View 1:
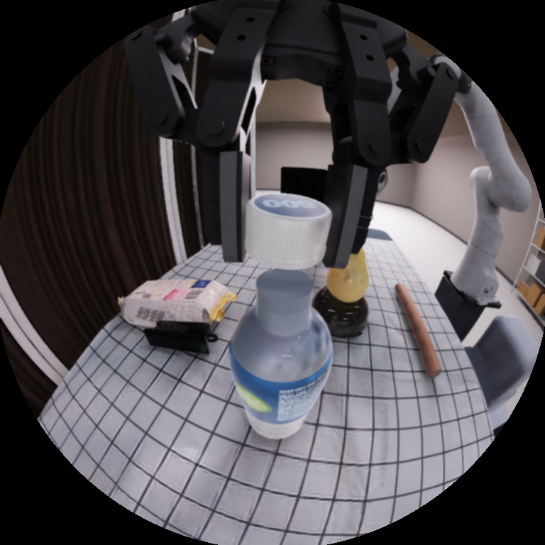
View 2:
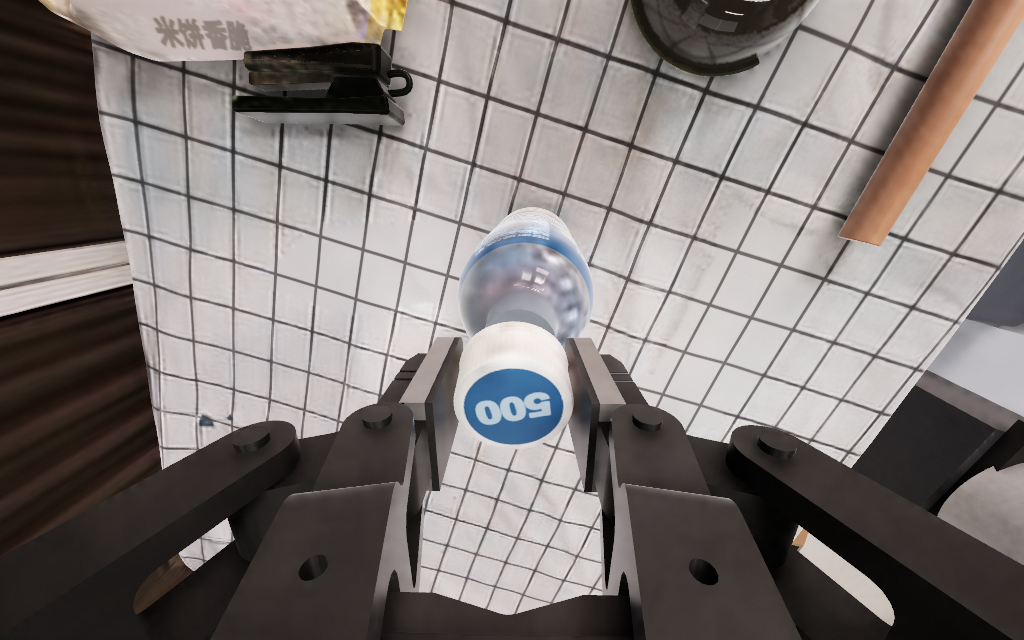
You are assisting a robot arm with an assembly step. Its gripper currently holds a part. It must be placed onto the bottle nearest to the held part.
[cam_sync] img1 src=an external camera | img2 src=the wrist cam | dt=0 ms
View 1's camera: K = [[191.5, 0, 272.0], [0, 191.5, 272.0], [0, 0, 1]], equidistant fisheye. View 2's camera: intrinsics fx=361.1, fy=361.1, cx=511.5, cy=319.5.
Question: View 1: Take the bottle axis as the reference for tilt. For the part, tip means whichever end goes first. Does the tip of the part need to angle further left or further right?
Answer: Further right

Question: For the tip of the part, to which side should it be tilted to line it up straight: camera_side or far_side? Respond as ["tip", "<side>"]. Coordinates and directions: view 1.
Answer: ["tip", "camera_side"]
